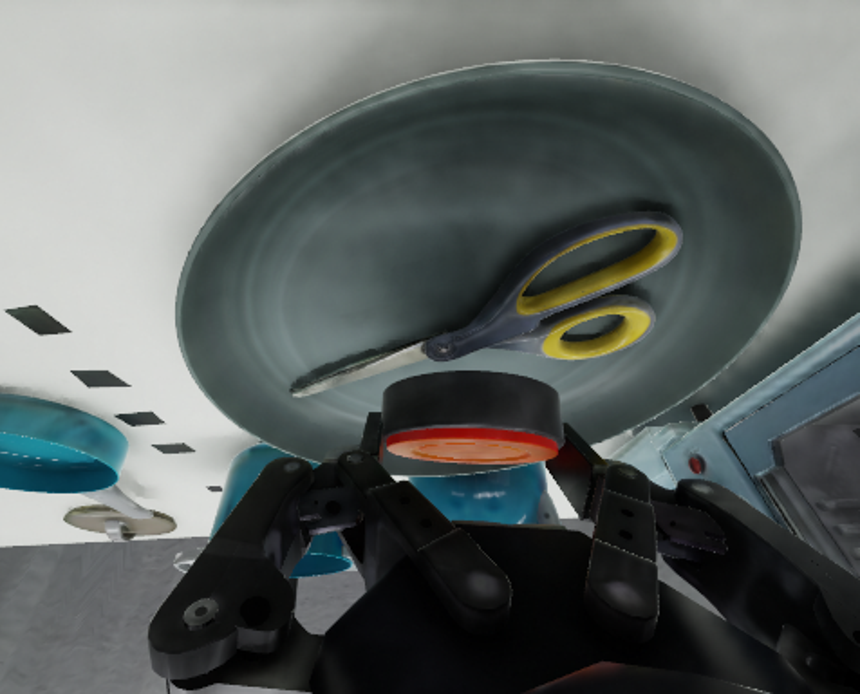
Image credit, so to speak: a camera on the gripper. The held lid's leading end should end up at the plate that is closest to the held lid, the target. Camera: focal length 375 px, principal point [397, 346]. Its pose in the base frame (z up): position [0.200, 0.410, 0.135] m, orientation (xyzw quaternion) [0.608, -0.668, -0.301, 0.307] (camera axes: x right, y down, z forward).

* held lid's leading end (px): [467, 398]
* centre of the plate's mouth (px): [467, 381]
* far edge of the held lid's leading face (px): [474, 417]
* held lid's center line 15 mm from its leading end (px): [468, 433]
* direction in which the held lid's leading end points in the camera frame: [0.06, -0.92, 0.39]
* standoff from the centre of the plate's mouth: 15.4 mm
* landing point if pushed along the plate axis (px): [462, 369]

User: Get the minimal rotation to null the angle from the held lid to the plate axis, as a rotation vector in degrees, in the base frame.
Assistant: [7, 16, 0]

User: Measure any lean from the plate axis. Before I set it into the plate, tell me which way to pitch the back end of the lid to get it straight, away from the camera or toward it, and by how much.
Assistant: Toward the camera by 14°

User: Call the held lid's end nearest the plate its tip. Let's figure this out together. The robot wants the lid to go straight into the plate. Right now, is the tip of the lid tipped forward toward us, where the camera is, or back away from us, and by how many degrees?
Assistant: Forward toward us, 14 degrees.

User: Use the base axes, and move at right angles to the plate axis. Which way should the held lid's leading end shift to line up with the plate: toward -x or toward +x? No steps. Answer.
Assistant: -x

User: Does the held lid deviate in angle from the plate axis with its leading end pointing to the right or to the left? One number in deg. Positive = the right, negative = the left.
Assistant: 9

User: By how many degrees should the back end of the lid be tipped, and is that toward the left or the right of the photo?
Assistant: 9°, toward the right.

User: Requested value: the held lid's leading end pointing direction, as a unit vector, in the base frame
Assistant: [0.27, -0.12, -0.96]

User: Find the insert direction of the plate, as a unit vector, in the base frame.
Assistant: [0.00, 0.00, -1.00]

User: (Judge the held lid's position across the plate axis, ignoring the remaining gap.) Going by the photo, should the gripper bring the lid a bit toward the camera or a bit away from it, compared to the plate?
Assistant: A bit away from the camera, 10.7 mm.

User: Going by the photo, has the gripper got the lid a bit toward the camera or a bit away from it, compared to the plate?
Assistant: A bit toward the camera, 10.7 mm.
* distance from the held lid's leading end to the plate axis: 10.8 mm
